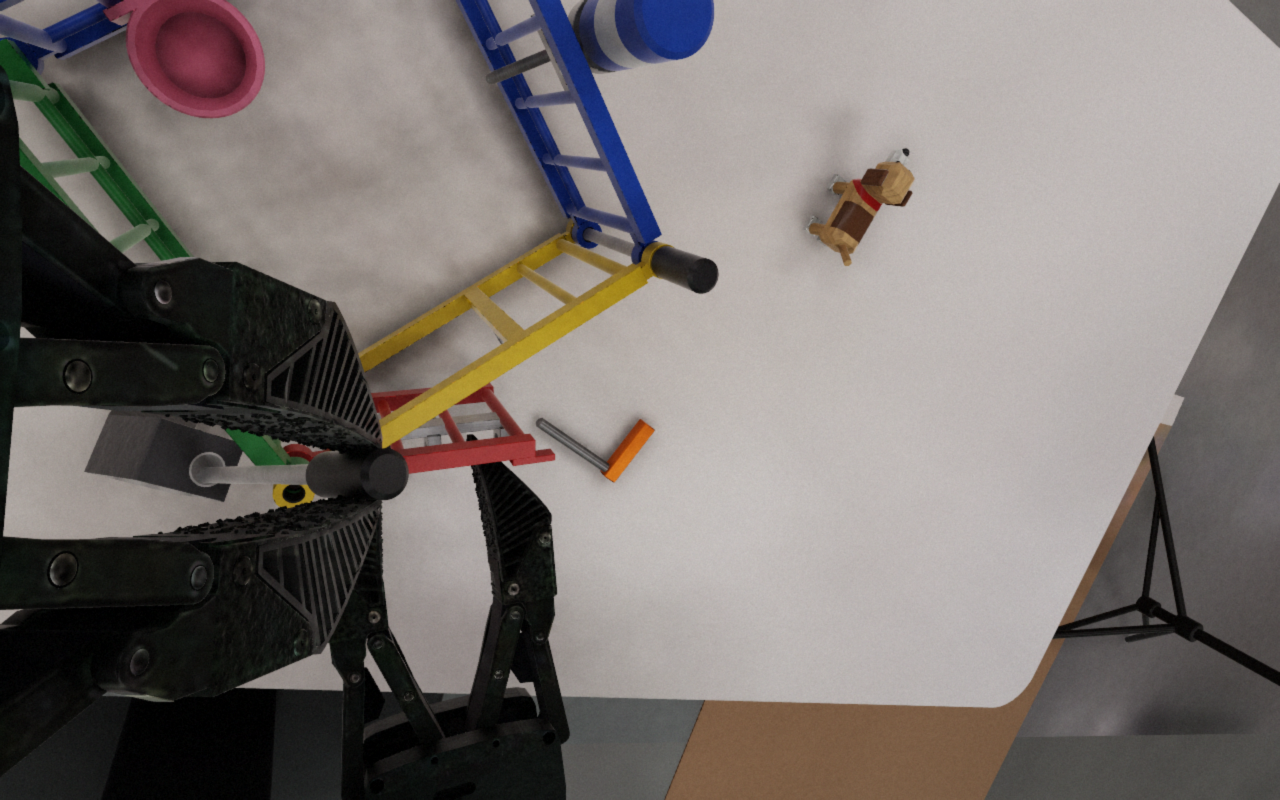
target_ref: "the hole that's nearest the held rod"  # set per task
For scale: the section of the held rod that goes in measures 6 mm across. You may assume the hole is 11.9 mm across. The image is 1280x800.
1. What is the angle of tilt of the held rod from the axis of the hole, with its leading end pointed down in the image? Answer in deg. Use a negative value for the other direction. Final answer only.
3
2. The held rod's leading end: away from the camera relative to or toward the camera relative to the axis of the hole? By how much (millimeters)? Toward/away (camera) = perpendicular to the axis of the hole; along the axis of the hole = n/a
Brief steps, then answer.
Leading end at [201, 475], hole at [207, 469]
Gap along the axis ≈ 0.9 mm
Pushed straight in, it lands at [200, 475]
Its miss has a component of 6.3 px toward the camera
Scale that way ≈ 2.68 px/mm
Offset = 6.3 / 2.68 = 2.4 mm
Answer: 2.4 mm toward
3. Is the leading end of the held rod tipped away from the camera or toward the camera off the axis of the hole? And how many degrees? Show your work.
Leading end at [201, 475]
50 mm back along its center line: [248, 474]
If it were straight, that would be at [272, 484]
The difference has a component of 24.1 px toward the camera
At about 2.85 px/mm, that's 24.1 / 2.85 = 8.5 mm
Its back end leans asin(8.5 / 50) = 10° that way, so its leading end points away from the camera
Answer: 10 degrees away
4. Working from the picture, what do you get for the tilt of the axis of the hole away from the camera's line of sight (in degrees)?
26
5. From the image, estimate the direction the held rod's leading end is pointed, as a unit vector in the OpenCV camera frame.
[-0.73, 0.07, 0.68]
